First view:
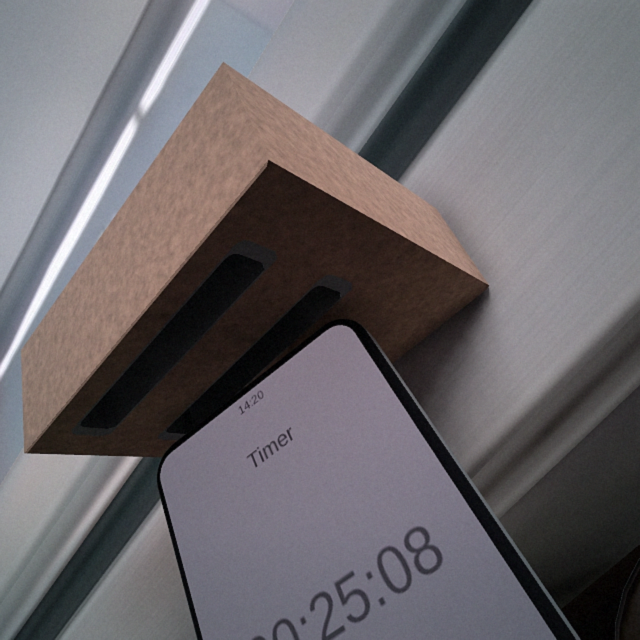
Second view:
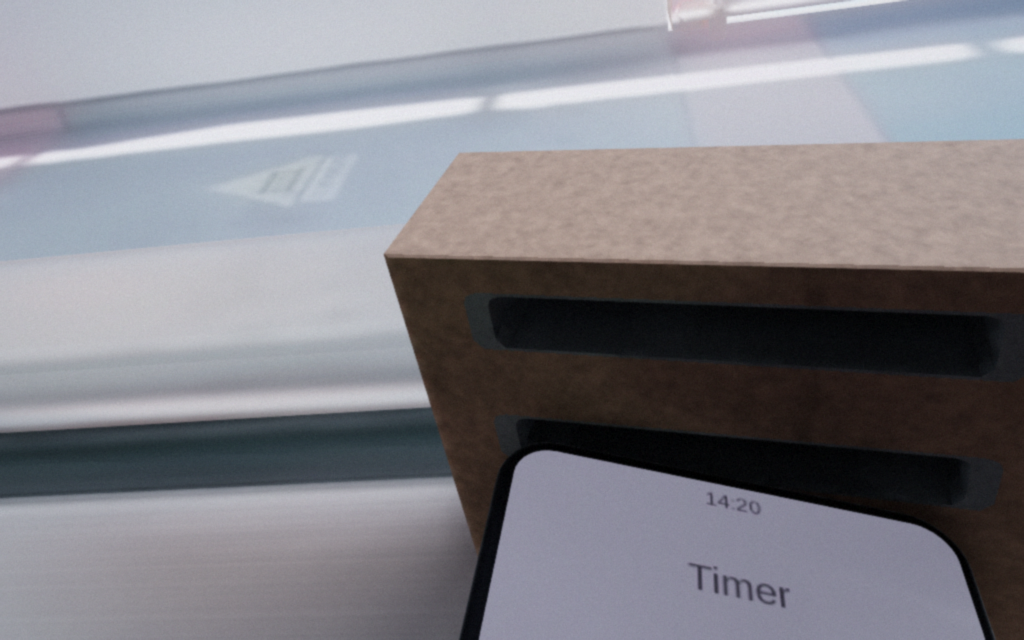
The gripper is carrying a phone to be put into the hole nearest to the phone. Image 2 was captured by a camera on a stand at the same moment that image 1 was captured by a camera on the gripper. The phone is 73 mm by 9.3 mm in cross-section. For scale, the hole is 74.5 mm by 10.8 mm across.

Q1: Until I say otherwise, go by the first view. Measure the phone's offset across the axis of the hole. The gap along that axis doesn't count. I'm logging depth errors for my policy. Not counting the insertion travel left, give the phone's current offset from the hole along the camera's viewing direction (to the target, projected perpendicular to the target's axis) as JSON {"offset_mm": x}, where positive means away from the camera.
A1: {"offset_mm": -0.8}
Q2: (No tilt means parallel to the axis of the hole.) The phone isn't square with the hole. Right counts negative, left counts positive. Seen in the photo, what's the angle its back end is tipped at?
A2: -5°
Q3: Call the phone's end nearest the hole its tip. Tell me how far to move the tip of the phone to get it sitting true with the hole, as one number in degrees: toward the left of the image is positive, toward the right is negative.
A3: -5°
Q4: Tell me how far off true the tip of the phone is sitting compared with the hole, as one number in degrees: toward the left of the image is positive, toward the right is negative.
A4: 5°
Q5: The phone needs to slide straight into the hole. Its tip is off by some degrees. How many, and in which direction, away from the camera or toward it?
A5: 6 degrees, away from the camera.
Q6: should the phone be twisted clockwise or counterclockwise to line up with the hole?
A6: counterclockwise
